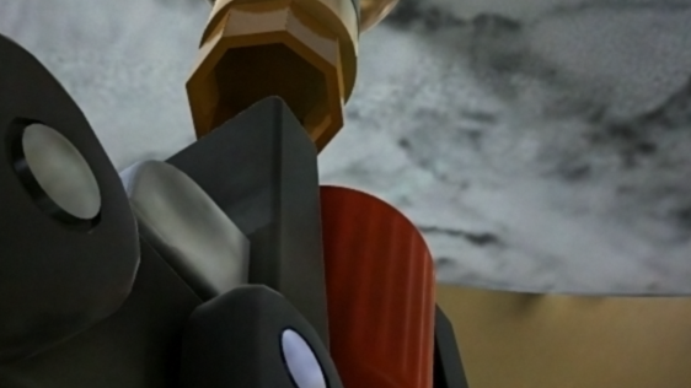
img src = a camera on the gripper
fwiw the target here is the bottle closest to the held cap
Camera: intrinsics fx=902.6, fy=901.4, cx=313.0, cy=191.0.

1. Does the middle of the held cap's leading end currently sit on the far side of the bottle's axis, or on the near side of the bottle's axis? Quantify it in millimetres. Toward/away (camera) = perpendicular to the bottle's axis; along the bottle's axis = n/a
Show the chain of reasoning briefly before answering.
Leading end at (323, 281), bottle at (265, 106)
Gap along the axis ≈ 20.5 mm
Pushed straight on, it lands at (327, 185)
Its miss has a component of 72.0 px to the far side
Scale that way ≈ 7.51 px/mm
Offset = 72.0 / 7.51 = 9.6 mm
Answer: far side, 9.6 mm
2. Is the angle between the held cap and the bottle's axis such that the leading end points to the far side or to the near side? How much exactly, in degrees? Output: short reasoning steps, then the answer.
If it were straight, the held cap would be seen about 35° from end-on
It's seen about 37° from end-on
Its tail end leans 37 - 35 = 2° to the far side, so its leading end points to the near side
Answer: near side, 2 deg
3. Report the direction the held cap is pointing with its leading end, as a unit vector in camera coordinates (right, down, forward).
[0.06, -0.52, 0.85]
